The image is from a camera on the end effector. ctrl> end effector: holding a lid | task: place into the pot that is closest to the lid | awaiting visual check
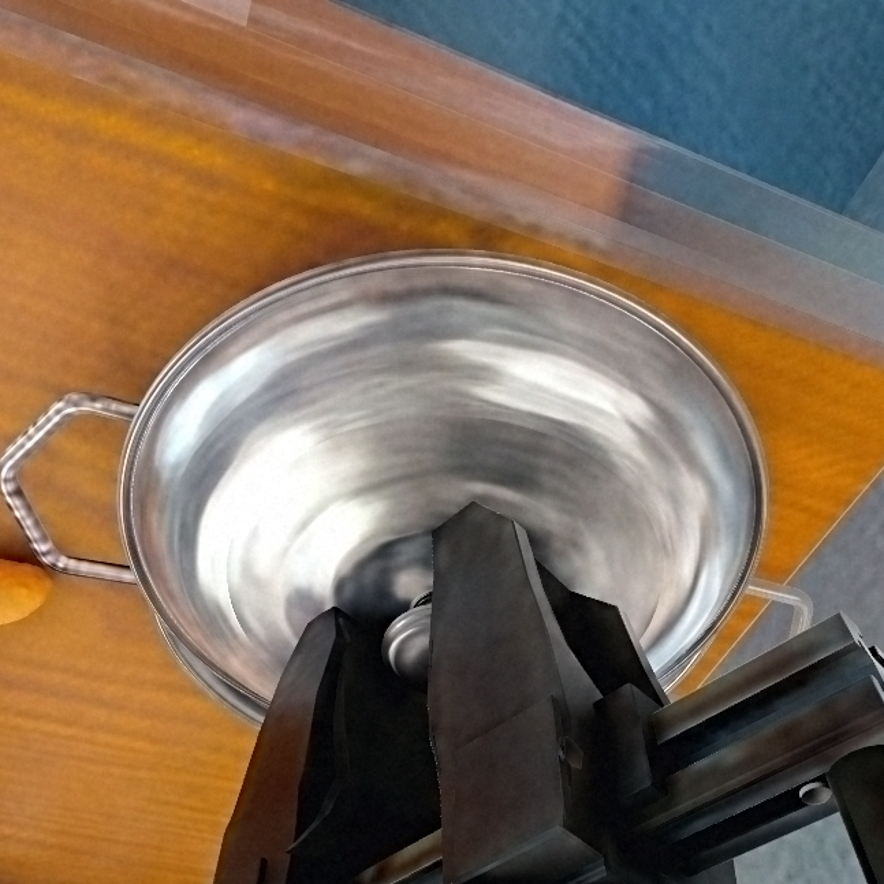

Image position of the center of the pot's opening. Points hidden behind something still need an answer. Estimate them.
(443, 605)

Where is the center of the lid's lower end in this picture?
(447, 540)

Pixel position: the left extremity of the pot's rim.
(158, 612)

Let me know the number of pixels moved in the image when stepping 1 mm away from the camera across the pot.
4.1

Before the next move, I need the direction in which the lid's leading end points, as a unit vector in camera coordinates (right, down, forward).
[-0.01, -0.66, 0.75]

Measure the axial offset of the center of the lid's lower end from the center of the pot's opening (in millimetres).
5.2 mm

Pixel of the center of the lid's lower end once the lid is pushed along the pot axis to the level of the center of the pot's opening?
(447, 518)

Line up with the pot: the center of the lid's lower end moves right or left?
left

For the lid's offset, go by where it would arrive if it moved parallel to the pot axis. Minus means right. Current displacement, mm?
-0.9 mm

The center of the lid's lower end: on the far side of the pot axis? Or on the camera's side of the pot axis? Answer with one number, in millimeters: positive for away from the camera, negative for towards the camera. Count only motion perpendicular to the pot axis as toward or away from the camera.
-19.6

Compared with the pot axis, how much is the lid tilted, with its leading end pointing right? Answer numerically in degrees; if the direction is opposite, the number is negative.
1

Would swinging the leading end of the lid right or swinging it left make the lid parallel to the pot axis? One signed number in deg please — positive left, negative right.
1
